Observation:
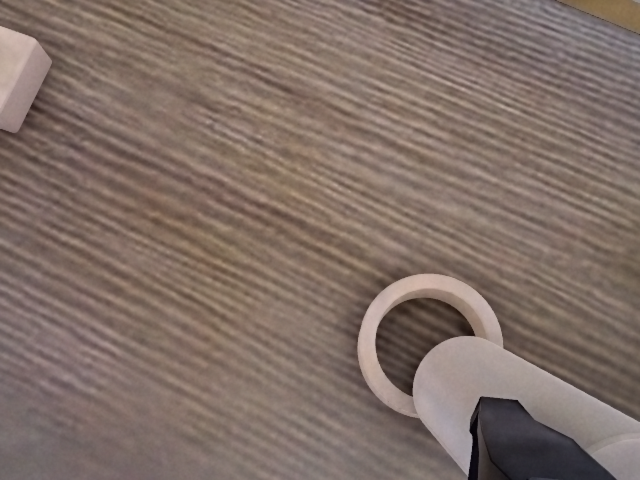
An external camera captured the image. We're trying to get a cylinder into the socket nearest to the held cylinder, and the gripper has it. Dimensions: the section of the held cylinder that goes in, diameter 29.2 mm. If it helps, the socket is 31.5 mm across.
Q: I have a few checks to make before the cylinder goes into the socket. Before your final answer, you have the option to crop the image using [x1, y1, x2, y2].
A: [290, 130, 640, 480]
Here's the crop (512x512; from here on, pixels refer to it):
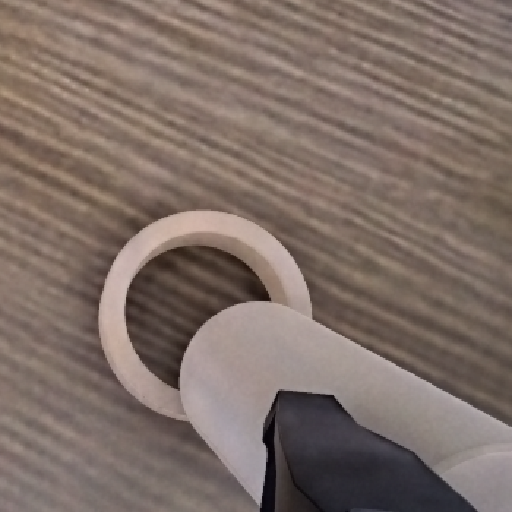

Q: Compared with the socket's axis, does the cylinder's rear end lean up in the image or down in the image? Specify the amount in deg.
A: 17 degrees down

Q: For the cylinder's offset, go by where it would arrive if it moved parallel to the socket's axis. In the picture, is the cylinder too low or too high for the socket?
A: It's too low in the picture.

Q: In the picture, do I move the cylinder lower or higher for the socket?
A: Move it higher in the picture.

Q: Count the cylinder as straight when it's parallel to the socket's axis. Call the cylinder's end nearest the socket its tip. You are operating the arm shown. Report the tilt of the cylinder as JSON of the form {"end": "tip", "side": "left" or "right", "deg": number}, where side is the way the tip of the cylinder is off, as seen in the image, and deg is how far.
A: {"end": "tip", "side": "left", "deg": 7}

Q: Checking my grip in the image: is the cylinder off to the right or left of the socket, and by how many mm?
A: Right, 8 mm

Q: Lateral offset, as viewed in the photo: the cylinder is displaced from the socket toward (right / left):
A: Right

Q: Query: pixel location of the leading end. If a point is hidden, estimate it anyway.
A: [256, 379]

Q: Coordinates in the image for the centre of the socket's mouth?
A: [206, 312]

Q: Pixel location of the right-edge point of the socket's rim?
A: [289, 312]

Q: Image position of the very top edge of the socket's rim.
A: [203, 231]

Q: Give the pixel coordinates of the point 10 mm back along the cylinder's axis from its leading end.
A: [273, 392]

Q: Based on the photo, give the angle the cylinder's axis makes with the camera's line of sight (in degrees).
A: 21

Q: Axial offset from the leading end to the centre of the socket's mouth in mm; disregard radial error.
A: Can't tell exactly from nearly end-on: probably 0 to 14 mm. A look from the side would help.

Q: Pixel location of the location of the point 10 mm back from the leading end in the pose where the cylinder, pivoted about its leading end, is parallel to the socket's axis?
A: [266, 375]

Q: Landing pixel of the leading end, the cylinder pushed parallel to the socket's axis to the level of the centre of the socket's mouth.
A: [251, 381]

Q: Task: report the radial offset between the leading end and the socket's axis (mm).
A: 15
